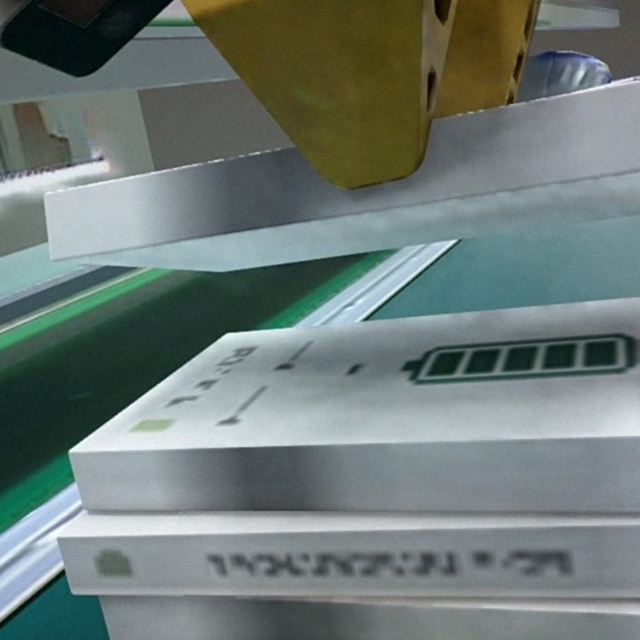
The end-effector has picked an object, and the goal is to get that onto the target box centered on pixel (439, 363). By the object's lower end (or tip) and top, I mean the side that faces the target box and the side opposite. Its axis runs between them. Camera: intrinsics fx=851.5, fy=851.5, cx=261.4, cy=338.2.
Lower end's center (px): [439, 226]
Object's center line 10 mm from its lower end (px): [434, 177]
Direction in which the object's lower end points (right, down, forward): [0.11, 0.99, 0.01]
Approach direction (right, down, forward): [0.19, 0.95, 0.25]
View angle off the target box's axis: 72 deg
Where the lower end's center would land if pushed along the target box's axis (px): [457, 354]
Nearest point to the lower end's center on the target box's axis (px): [420, 233]
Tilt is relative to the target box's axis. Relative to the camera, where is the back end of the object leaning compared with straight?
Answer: Away from the camera
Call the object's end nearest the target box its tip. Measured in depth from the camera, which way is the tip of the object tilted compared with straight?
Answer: Toward the camera
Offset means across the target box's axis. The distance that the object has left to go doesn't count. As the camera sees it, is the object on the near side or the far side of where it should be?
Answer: the far side
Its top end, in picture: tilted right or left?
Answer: right
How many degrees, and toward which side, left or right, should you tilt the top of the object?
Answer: 2 degrees, left
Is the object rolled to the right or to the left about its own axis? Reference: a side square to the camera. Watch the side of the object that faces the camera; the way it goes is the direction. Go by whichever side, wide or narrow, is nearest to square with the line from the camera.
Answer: Left
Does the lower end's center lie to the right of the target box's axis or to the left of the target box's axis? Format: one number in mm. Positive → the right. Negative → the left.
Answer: +3.9
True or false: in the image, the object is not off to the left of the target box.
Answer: True
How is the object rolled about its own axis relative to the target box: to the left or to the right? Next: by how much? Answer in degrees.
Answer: 2 deg right
